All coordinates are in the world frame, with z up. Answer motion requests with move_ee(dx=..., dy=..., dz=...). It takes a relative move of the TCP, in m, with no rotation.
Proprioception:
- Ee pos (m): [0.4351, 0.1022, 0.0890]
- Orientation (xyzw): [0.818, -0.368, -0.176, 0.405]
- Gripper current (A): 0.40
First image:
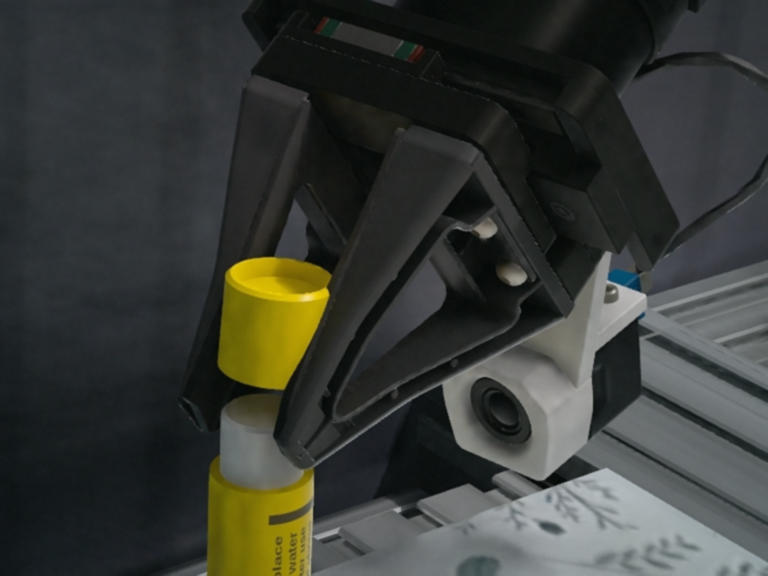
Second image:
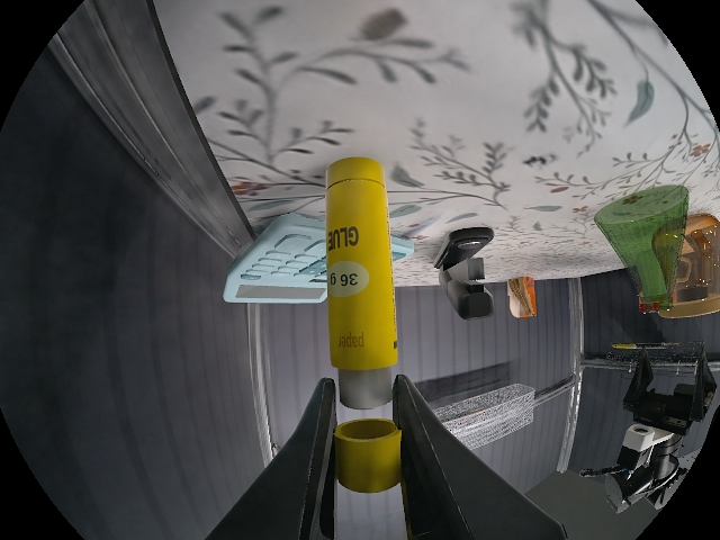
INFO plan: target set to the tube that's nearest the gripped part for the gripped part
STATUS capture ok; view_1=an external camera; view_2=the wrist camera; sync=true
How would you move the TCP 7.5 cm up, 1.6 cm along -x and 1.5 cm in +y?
move_ee(dx=-0.0160, dy=0.0150, dz=0.0750)
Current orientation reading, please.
[0.818, -0.368, -0.176, 0.405]
